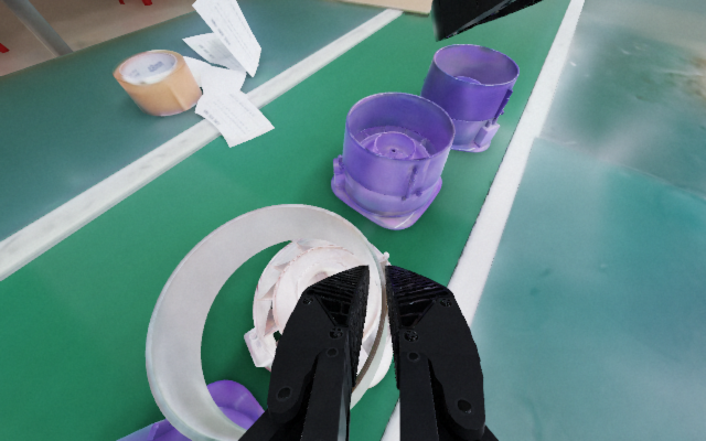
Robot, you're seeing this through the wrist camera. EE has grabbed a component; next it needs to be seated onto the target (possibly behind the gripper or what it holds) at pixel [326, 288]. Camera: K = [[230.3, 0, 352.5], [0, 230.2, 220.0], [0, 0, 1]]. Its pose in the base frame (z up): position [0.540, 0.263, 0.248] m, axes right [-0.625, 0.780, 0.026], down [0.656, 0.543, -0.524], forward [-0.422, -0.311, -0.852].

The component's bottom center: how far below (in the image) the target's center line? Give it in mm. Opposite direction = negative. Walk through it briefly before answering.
Bottom at (294, 315), target at (326, 288)
Gap along the axis ≈ 16.7 mm
Pushed straight on, it lands at (298, 319)
Its miss has a component of 31.0 px toward the bottom of the picture
Scale that way ≈ 1.35 px/mm
Offset = 31.0 / 1.35 = 23.0 mm
So: 23.0
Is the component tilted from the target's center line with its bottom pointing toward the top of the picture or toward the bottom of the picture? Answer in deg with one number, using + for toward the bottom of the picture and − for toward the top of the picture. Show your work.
Bottom at (294, 315)
30 mm back along its center line: (281, 302)
If it were straight, that would be at (284, 306)
The difference has a component of 3.9 px toward the top of the picture
At about 1.82 px/mm, that's 3.9 / 1.82 = 2.1 mm
Its upper end leans asin(2.1 / 30) = 4° that way, so its bottom points toward the bottom of the picture
So: 4
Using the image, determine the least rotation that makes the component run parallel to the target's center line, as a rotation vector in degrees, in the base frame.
[-5, 1, 0]
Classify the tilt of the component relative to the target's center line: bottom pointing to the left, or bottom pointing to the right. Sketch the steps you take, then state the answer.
Bottom at (294, 315)
30 mm back along its center line: (281, 302)
If it were straight, that would be at (284, 306)
The difference has a component of 3.4 px to the left
At about 1.74 px/mm, that's 3.4 / 1.74 = 2.0 mm
Its upper end leans asin(2.0 / 30) = 4° that way, so its bottom points to the right
So: Right
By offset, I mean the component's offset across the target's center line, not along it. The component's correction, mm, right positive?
19.2 mm
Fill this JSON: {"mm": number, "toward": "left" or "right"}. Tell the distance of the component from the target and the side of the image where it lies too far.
{"mm": 19.2, "toward": "left"}
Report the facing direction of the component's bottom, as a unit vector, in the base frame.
[0.01, 0.10, -1.00]
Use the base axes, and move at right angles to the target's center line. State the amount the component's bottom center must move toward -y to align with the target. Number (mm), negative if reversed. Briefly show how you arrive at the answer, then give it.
Move to the right ≈ 19.2 mm, along [-0.63, 0.78, 0.00]
Move toward the bottom of the picture ≈ -23.0 mm, along [0.78, 0.63, 0.00]
y: 19.2 × 0.78 + -23.0 × 0.63 = 0.5 mm
So: -0.5
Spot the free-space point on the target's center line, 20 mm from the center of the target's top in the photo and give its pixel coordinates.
(324, 280)
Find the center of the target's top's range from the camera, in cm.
19.4 cm
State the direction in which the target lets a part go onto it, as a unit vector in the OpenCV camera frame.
[-0.03, 0.52, 0.85]
